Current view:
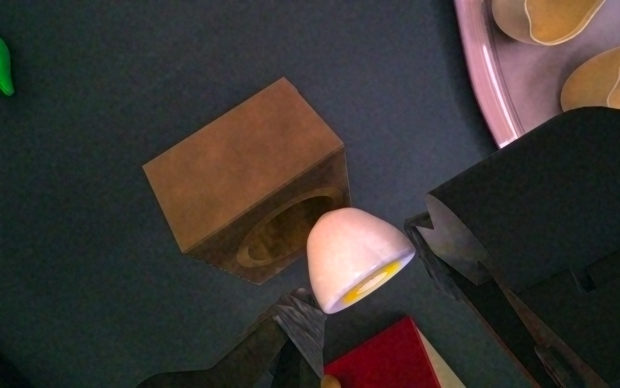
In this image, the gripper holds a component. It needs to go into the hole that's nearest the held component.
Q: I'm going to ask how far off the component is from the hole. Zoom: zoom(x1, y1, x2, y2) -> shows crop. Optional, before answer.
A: zoom(160, 128, 420, 388)
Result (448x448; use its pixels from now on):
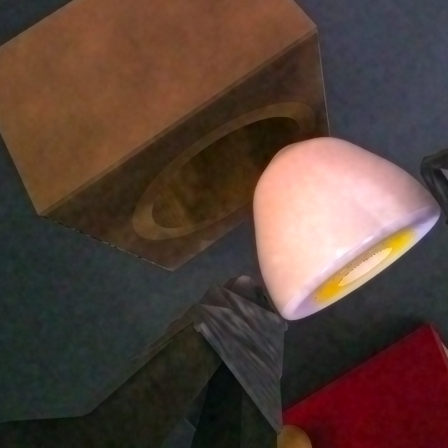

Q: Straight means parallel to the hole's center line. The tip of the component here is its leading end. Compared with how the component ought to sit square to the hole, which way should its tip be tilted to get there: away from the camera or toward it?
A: Toward it

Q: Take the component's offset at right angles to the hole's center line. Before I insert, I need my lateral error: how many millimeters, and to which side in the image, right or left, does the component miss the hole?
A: 13.5 mm, right

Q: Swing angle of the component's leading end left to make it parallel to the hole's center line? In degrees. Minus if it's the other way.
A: +2
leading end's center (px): [283, 150]
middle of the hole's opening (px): [229, 175]
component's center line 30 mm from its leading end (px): [361, 261]
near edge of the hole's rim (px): [204, 148]
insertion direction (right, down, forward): [-0.55, -0.72, 0.42]
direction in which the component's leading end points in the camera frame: [-0.51, -0.73, 0.46]
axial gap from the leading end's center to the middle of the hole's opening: 3.0 mm
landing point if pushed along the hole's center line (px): [276, 140]
